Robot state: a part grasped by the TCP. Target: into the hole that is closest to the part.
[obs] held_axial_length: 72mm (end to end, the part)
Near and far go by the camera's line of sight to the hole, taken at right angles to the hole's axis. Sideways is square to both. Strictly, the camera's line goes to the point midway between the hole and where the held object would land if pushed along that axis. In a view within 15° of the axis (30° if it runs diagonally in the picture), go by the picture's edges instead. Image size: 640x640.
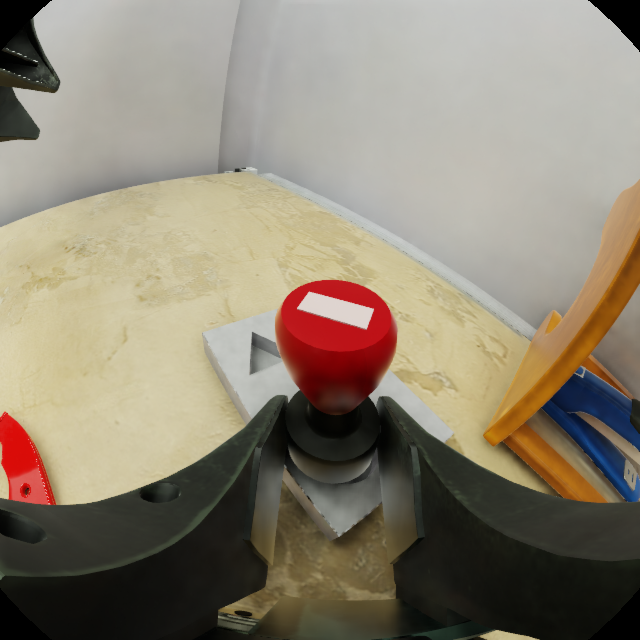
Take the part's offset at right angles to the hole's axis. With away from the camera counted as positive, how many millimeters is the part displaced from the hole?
-4.8 mm
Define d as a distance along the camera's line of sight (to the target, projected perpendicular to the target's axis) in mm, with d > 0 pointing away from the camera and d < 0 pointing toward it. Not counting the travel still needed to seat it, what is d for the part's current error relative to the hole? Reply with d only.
-4.8
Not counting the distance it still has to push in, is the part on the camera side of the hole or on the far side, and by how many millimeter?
On the camera side, 4.8 mm.
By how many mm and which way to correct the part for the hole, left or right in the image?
3.6 mm right
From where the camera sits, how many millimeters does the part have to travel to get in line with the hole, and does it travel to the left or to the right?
3.6 mm, to the right
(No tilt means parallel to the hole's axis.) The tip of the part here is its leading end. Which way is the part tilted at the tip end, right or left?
Right
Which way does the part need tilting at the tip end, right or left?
Left
